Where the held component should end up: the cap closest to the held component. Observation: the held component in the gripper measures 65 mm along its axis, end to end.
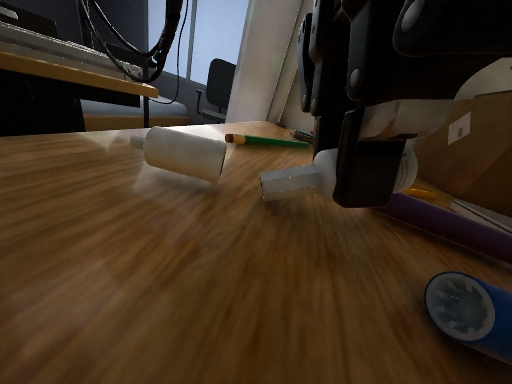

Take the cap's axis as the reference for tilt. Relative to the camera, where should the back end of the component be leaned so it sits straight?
Away from the camera
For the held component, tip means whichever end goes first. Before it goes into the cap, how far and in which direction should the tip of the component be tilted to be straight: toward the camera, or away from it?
9.3° toward the camera
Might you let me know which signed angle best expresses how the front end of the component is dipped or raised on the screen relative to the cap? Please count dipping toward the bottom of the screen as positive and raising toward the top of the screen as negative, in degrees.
+22.5°
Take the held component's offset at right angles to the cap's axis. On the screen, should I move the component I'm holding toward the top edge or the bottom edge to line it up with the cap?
top
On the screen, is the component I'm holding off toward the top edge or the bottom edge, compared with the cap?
bottom
